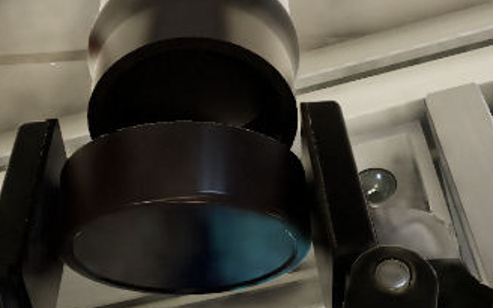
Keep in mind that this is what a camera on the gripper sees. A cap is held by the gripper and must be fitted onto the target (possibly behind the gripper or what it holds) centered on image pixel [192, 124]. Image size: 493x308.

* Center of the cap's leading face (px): (182, 181)
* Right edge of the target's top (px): (299, 125)
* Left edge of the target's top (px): (86, 122)
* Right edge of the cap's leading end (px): (304, 180)
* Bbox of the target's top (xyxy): [86, 37, 298, 199]
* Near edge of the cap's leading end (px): (183, 119)
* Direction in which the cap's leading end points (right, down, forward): [-0.01, -0.81, 0.59]
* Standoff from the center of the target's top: 9 mm
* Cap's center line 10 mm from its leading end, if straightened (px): (182, 222)
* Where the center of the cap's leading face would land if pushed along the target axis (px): (183, 147)

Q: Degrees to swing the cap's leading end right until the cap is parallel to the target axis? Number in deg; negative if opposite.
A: 1.2

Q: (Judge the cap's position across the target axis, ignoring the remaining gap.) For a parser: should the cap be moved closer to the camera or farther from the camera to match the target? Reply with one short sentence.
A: It should be moved closer to the camera.

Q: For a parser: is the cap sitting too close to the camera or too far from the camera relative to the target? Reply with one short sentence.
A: It is too far from the camera.

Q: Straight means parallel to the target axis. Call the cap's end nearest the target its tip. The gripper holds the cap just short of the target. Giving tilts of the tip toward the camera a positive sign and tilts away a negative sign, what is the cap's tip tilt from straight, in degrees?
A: +19.5°

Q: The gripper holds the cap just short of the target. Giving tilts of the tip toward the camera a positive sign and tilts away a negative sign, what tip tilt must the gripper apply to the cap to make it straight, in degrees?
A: -19.5°
